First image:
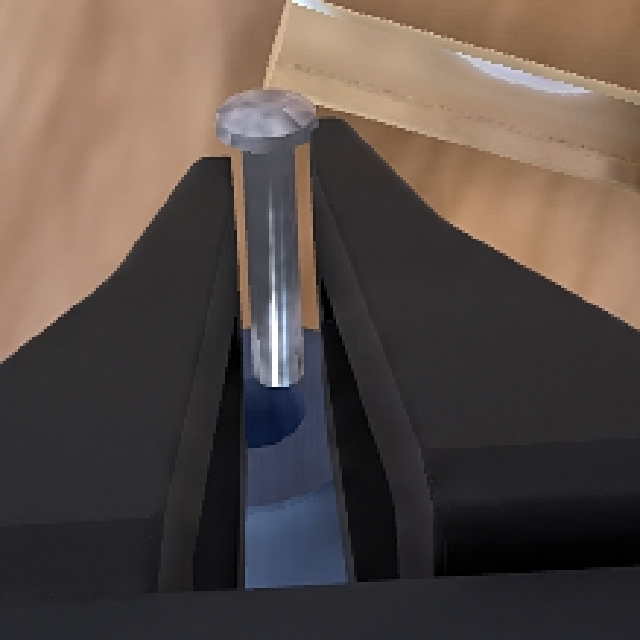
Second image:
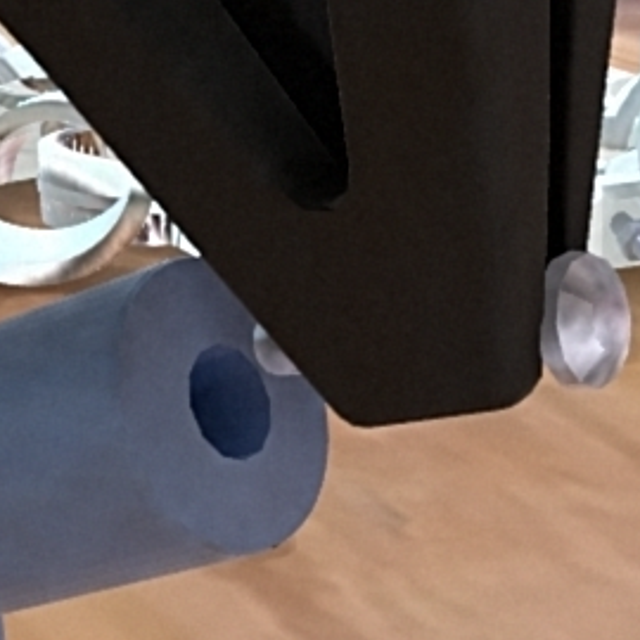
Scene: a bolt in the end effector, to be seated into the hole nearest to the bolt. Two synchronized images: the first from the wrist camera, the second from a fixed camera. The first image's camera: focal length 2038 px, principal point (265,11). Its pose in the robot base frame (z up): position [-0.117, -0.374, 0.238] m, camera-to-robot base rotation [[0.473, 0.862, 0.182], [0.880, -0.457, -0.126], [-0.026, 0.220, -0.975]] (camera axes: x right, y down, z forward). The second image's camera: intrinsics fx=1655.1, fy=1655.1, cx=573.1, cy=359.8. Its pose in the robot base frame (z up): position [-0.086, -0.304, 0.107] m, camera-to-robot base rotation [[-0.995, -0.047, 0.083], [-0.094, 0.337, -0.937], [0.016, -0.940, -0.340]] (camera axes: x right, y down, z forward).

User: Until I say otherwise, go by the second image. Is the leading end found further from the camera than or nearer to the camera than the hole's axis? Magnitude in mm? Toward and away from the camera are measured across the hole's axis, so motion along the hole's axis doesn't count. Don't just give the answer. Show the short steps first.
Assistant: The second image: leading end at (276,342), hole at (230,402)
The first image: leading end at (278,371), hole at (259,411)
Let g be the gap along the axis, d the offset away from the second image's camera, and s the offset downward in the second image
s ≈ -3.1 mm
In the second image it looks 4.2 mm out along the axis: 0.76 g + 0.65 d + 0.01 s = 4.2
In the first image it looks 2.6 mm across the axis (right is positive): -0.96 d + 0.27 s = 2.6
Solving: g = 8.6 mm, d = -3.6 mm
Answer: 3.6 mm nearer
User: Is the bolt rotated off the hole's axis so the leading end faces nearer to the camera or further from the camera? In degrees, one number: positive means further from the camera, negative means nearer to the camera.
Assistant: 6
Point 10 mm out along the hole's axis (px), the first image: (240,336)
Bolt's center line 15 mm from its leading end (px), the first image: (271,229)
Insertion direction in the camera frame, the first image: [0.17, 0.80, 0.58]
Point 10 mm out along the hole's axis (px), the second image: (335,370)
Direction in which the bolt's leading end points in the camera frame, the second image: [-0.83, 0.04, 0.55]
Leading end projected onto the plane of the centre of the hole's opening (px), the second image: (187,370)
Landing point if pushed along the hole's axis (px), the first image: (294,435)
